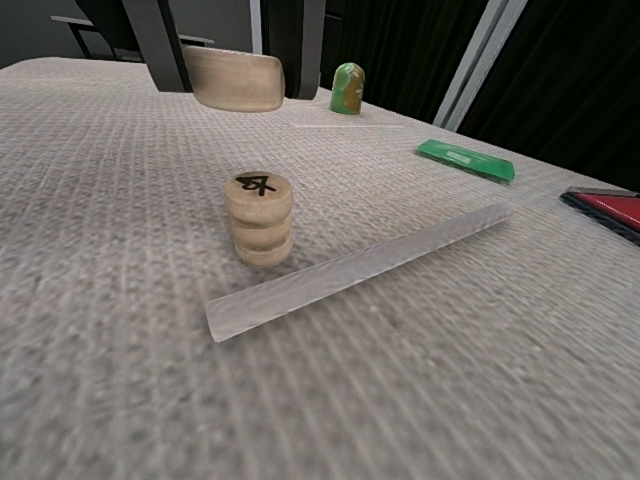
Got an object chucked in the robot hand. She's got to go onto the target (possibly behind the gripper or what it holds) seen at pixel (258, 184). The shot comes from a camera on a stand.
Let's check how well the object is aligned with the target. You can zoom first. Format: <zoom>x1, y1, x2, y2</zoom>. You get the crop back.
<zoom>140, 0, 360, 220</zoom>
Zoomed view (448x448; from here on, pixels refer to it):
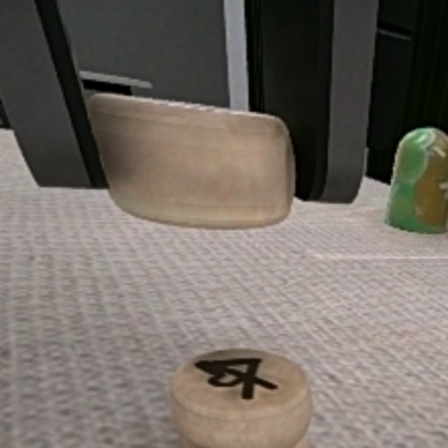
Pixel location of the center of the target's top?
[241, 374]
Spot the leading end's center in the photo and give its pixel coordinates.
[207, 212]
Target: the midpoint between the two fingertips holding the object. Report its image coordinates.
[195, 113]
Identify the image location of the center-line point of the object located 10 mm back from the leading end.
[194, 119]
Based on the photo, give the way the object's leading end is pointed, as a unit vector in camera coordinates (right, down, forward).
[-0.10, 0.72, 0.68]
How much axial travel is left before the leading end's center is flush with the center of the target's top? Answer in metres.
0.023 m
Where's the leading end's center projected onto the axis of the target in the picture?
[225, 222]
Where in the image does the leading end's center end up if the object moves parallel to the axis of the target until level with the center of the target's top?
[227, 361]
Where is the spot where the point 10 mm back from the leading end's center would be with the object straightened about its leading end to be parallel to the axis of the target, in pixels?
[195, 119]
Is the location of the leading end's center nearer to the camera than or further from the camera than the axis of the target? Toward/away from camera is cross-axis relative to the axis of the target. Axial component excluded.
further
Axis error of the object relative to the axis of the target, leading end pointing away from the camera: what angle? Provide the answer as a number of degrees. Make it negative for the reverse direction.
-1
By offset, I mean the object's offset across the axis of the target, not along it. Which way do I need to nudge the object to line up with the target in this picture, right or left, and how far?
Right, 2 mm
